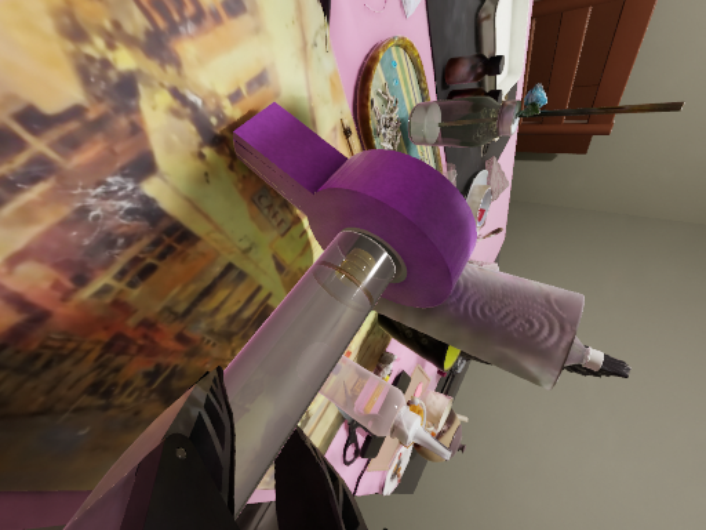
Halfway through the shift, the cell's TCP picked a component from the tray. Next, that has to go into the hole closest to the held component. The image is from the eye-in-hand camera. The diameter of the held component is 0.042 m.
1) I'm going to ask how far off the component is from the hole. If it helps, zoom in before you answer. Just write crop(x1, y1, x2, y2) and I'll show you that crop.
crop(160, 180, 460, 480)
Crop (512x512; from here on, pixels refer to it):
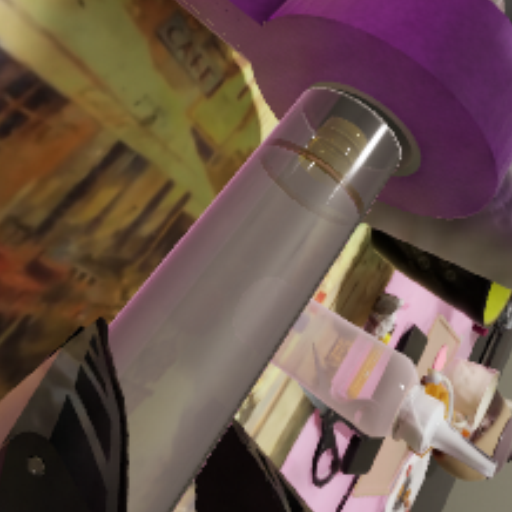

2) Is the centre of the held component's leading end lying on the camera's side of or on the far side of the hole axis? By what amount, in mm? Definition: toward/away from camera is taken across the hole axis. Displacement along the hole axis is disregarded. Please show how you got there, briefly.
Leading end at (348, 131), hole at (360, 132)
Gap along the axis ≈ 5.1 mm
Pushed straight in, it lands at (356, 121)
Its miss has a component of 6.4 px towards the camera
Scale that way ≈ 1.27 px/mm
Offset = 6.4 / 1.27 = 5.0 mm
So: Camera's side, 5.0 mm

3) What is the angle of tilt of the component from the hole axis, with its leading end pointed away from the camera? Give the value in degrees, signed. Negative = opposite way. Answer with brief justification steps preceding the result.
If it were straight, the component would be seen about 63° from end-on
It's seen about 62° from end-on
Its rear end leans 63 - 62 = 1° towards the camera, so its leading end points away from the camera
So: +1

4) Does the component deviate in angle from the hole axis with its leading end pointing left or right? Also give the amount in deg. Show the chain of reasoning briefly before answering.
Leading end at (348, 131)
50 mm back along its center line: (264, 246)
If it were straight, that would be at (262, 245)
The difference has a component of 1.2 px right
At about 3.21 px/mm, that's 1.2 / 3.21 = 0.4 mm
Its rear end leans asin(0.4 / 50) = 0° that way
So: 0°

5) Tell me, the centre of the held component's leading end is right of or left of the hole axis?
Left

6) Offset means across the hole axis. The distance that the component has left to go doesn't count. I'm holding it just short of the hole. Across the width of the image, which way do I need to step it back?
To the right.
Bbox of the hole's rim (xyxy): [312, 88, 412, 170]
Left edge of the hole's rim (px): (313, 97)
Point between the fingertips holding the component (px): (164, 367)
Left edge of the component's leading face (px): (301, 96)
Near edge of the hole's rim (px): (378, 108)
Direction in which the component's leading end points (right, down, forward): [0.54, -0.72, 0.42]
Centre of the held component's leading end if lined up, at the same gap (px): (352, 142)
